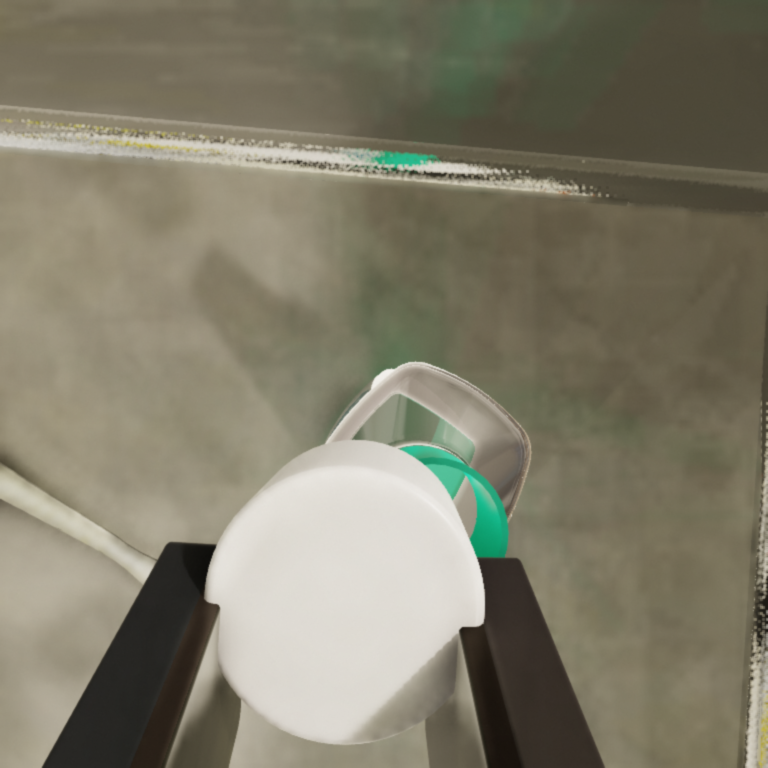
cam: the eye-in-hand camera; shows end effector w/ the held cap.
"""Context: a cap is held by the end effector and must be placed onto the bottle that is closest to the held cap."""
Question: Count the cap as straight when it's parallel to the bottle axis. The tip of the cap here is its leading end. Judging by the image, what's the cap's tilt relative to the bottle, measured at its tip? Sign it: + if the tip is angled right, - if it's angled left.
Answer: 4.3°
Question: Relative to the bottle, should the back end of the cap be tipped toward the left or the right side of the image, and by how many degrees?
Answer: Toward the right side, 4.3 degrees
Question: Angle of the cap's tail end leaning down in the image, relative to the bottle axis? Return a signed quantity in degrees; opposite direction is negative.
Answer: 1.3
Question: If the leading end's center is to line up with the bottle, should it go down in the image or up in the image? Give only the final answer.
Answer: Down
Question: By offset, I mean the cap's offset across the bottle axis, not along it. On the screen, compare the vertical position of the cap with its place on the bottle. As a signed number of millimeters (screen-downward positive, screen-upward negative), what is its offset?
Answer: -2 mm
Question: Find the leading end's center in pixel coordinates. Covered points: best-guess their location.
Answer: (355, 547)
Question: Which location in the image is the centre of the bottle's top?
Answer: (432, 534)
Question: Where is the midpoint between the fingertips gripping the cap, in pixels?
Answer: (344, 627)
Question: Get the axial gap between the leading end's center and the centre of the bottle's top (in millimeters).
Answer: 14 mm
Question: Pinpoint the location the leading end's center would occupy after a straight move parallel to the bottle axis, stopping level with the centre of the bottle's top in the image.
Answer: (353, 520)
